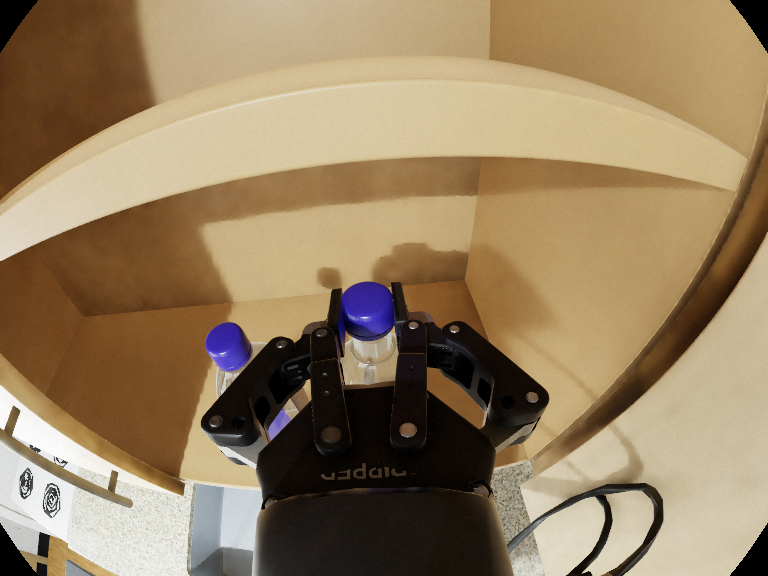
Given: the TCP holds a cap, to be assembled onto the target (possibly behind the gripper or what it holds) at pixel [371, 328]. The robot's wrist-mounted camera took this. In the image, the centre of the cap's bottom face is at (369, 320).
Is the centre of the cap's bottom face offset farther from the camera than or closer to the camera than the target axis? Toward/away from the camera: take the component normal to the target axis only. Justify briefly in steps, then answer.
Lower end at (369, 320), target at (371, 328)
Gap along the axis ≈ 13.0 mm
Pushed straight on, it lands at (370, 334)
Its miss has a component of 5.6 px closer to the camera
Scale that way ≈ 1.24 px/mm
Offset = 5.6 / 1.24 = 4.5 mm
=> closer
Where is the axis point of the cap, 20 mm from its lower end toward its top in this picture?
(366, 296)
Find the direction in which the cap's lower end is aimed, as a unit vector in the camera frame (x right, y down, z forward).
[0.05, 0.73, 0.68]
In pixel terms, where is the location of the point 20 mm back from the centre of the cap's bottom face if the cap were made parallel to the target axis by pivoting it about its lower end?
(366, 297)
